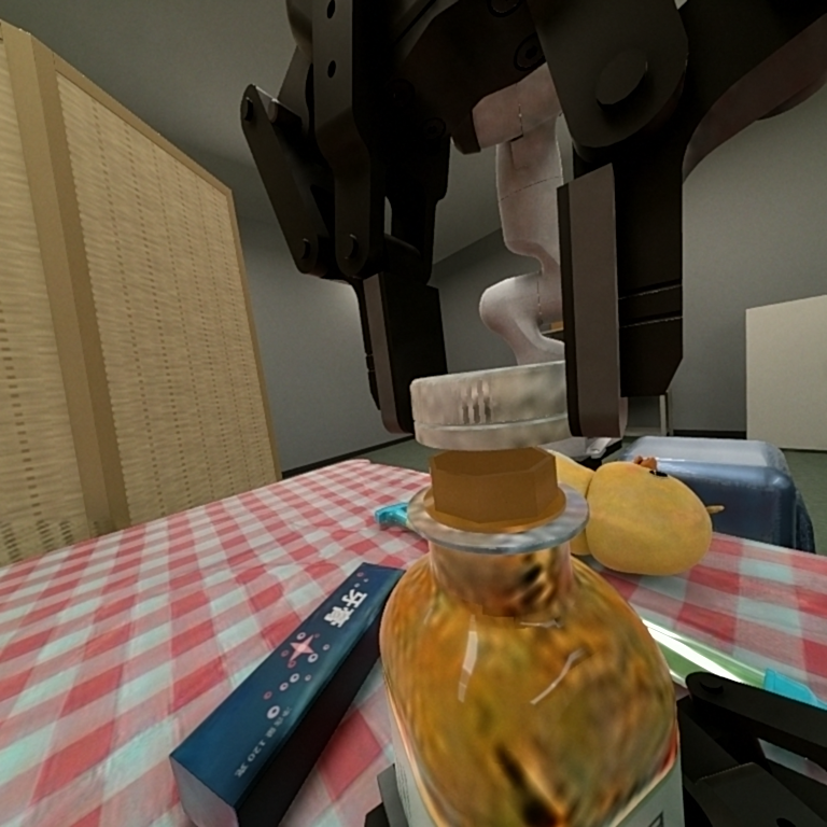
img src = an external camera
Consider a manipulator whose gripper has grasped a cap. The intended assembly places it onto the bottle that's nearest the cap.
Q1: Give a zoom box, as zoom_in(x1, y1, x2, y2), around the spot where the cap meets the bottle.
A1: zoom_in(350, 330, 620, 600)
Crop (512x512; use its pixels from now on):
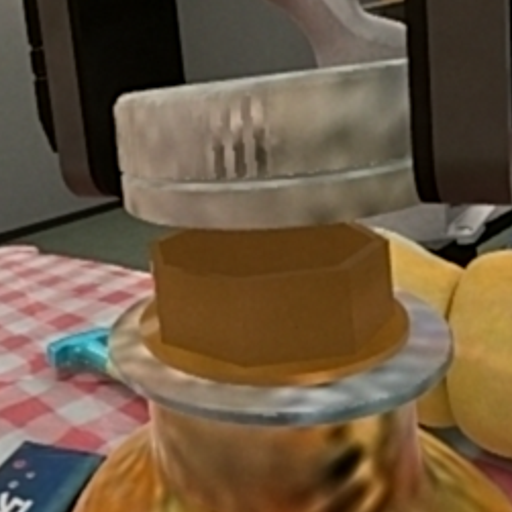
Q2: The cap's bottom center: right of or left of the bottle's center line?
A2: Right
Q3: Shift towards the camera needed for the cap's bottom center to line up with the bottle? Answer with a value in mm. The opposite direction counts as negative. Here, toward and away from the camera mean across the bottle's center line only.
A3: -4
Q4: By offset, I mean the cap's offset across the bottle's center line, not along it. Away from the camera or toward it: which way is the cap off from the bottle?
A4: toward
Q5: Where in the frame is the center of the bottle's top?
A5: (258, 240)
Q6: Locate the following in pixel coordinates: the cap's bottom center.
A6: (274, 190)
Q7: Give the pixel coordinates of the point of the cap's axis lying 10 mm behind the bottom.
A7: (266, 106)
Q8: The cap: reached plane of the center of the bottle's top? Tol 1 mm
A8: No
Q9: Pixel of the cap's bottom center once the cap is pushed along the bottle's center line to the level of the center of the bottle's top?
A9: (280, 249)
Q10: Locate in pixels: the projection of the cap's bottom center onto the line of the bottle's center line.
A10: (252, 185)
